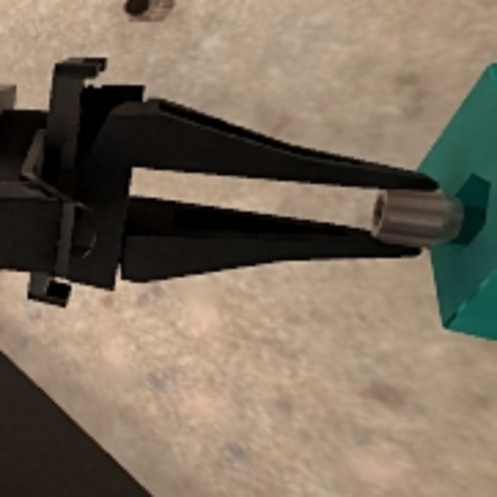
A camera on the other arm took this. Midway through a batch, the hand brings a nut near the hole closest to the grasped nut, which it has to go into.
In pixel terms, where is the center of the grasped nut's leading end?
(456, 220)
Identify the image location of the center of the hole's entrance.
(466, 213)
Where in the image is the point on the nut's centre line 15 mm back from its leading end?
(381, 211)
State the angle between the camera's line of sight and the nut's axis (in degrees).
80°
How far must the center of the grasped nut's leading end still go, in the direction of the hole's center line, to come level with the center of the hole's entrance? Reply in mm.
1 mm
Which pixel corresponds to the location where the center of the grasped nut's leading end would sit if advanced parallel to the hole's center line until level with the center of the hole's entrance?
(460, 220)
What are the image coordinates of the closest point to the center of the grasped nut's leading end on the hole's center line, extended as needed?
(462, 213)
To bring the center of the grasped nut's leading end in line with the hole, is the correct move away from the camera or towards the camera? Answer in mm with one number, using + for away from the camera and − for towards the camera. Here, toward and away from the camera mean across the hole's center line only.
-2
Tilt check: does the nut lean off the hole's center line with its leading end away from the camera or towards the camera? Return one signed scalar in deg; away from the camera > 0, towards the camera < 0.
-5
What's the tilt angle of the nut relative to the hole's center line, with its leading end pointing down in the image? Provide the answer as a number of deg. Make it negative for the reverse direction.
-4
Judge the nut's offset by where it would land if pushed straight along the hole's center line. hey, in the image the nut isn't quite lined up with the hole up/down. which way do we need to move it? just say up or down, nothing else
up
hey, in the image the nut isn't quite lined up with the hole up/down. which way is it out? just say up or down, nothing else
down
